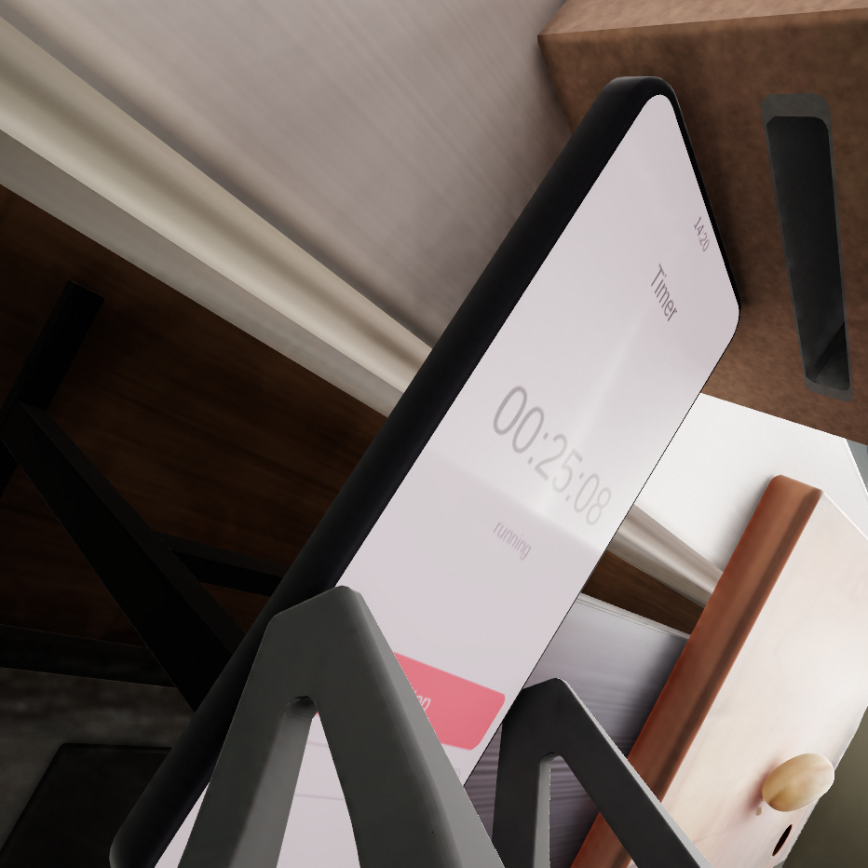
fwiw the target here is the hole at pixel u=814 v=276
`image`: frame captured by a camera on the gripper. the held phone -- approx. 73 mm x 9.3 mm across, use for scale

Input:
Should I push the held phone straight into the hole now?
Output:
No. Swing the held phone's rear end 5° left and 5° closer to the camera, pivoting on its leading end. Move the held phone 28 mm right and 5 mm farther from the camera. Then guide it straight in.

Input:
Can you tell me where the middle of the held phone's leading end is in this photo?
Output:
(696, 206)

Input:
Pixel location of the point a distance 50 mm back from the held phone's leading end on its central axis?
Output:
(569, 409)

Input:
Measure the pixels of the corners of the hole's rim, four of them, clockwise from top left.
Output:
(765, 116), (827, 117), (850, 392), (806, 380)

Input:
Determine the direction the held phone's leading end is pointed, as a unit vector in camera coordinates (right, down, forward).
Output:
[0.53, -0.84, 0.10]

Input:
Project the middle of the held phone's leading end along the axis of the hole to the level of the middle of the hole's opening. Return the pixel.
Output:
(708, 189)

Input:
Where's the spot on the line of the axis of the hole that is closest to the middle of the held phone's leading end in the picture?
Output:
(802, 293)

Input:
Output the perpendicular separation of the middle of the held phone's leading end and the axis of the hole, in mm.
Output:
28 mm
